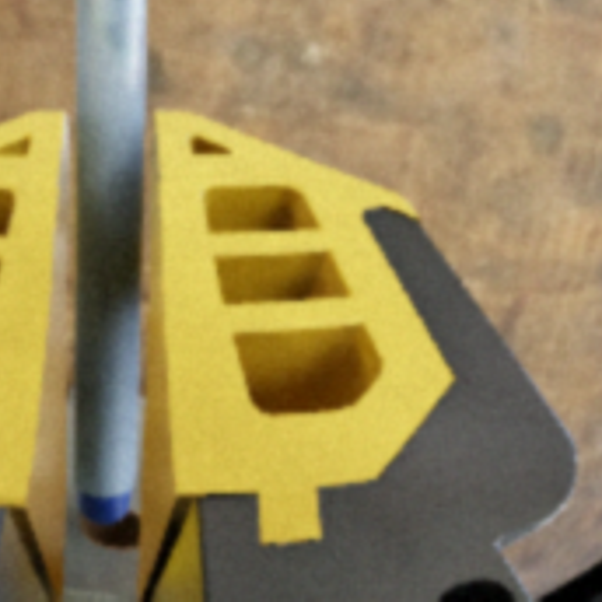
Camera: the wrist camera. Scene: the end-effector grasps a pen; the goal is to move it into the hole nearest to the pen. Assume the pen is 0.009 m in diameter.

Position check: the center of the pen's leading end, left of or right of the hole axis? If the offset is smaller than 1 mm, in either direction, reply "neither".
Left
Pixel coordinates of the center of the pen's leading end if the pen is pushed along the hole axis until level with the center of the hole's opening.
[100, 522]
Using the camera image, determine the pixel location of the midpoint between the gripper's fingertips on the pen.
[110, 131]
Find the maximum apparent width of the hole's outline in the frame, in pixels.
67 px
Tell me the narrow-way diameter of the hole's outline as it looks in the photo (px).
38 px
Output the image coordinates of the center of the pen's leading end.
[103, 512]
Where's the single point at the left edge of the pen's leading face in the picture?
[78, 510]
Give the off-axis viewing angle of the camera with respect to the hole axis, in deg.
51 degrees
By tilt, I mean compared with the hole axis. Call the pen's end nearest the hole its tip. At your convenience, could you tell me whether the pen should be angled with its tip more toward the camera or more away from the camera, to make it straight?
Toward
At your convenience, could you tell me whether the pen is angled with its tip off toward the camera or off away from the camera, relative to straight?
Away
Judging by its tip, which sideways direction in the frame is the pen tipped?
Right
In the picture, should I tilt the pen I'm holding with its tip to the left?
Yes
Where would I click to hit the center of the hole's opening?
[117, 527]
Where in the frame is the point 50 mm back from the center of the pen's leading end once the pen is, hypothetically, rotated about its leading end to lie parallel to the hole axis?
[169, 229]
